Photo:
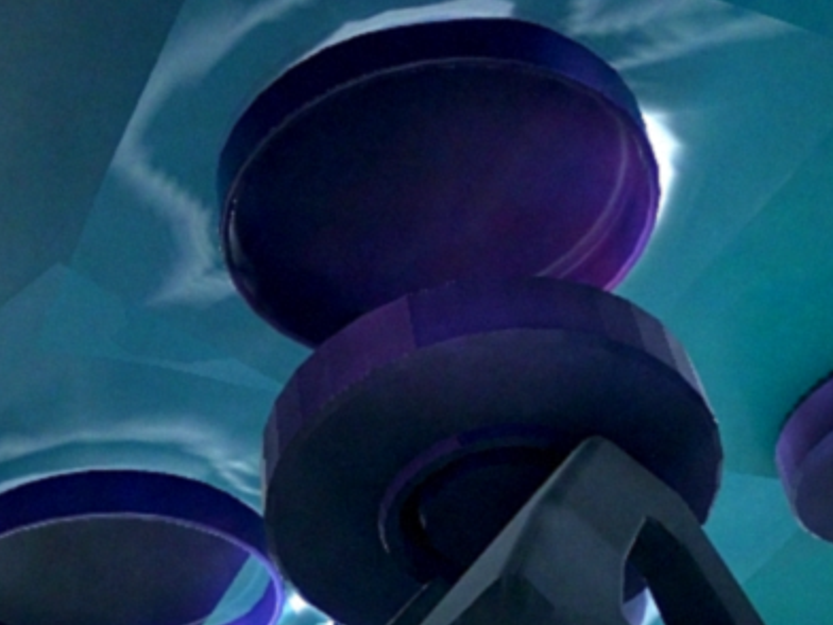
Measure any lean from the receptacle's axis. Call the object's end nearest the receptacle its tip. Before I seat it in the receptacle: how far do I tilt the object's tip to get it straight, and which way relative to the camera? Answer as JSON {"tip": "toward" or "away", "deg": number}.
{"tip": "toward", "deg": 9}
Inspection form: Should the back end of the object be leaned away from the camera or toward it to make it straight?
The back end should be leaned 9° away from the camera.
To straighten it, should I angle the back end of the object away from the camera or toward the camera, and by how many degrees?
Away from the camera, 9 degrees
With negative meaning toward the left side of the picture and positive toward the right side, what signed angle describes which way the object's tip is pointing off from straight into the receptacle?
-2°
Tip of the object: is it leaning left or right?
Left.
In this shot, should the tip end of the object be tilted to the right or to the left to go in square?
It should be tilted to the right.
